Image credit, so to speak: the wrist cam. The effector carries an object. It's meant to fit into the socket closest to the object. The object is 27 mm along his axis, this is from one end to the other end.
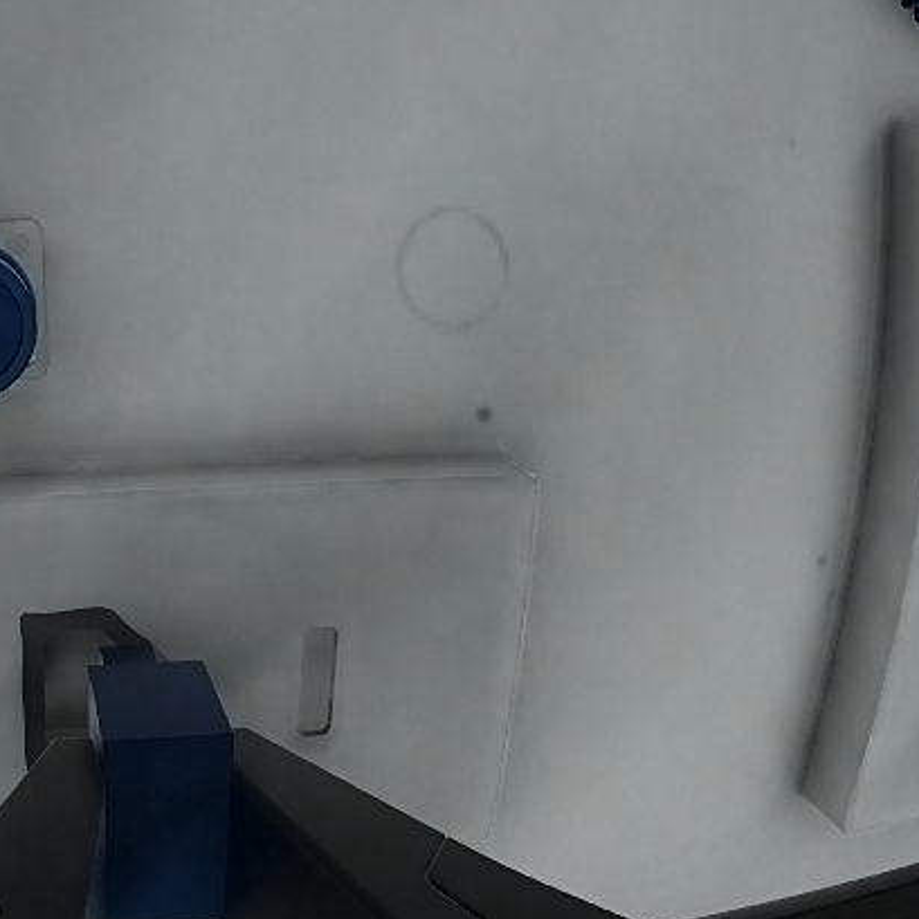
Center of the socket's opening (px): (87, 703)
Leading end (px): (134, 711)
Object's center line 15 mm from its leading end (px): (151, 775)
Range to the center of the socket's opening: 12.5 cm
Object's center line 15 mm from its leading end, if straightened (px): (152, 777)
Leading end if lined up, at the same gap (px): (88, 707)
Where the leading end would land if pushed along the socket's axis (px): (133, 707)

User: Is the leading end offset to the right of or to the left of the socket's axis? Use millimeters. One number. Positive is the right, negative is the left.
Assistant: 5

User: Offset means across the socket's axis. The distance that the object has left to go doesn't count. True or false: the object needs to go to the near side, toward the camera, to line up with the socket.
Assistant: True
